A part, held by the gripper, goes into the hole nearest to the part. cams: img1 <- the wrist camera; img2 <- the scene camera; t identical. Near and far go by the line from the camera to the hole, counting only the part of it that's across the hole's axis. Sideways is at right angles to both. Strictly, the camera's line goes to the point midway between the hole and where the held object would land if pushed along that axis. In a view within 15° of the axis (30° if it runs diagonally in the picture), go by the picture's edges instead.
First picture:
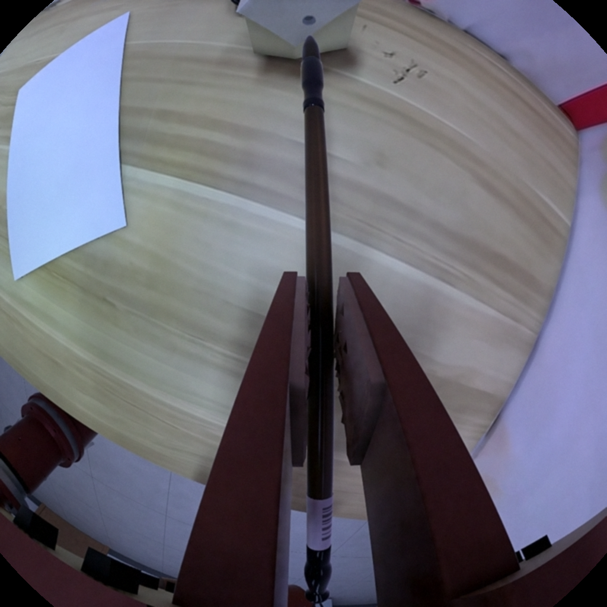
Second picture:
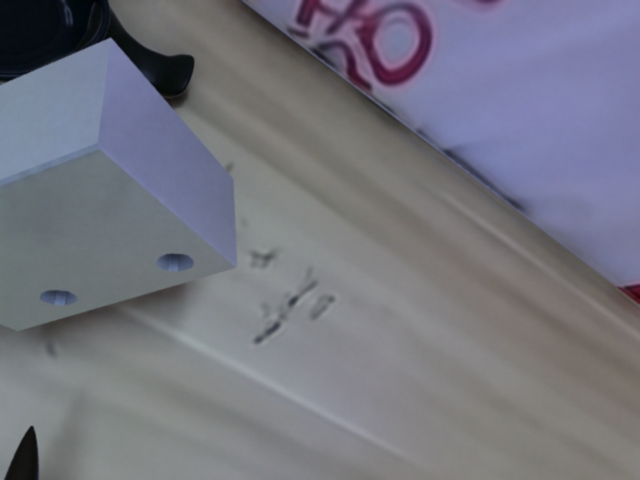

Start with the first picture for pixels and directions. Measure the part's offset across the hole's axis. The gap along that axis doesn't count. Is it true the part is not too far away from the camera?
Yes
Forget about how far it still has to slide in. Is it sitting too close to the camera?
Yes
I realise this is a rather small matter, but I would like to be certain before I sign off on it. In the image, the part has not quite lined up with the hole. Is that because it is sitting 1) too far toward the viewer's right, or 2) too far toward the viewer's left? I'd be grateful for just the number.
2
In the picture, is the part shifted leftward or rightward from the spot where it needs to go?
It's shifted leftward.
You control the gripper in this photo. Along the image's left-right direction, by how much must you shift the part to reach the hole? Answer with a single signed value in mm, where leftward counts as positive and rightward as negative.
-1.0 mm
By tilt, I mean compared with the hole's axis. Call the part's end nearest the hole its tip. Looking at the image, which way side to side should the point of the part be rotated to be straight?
Left
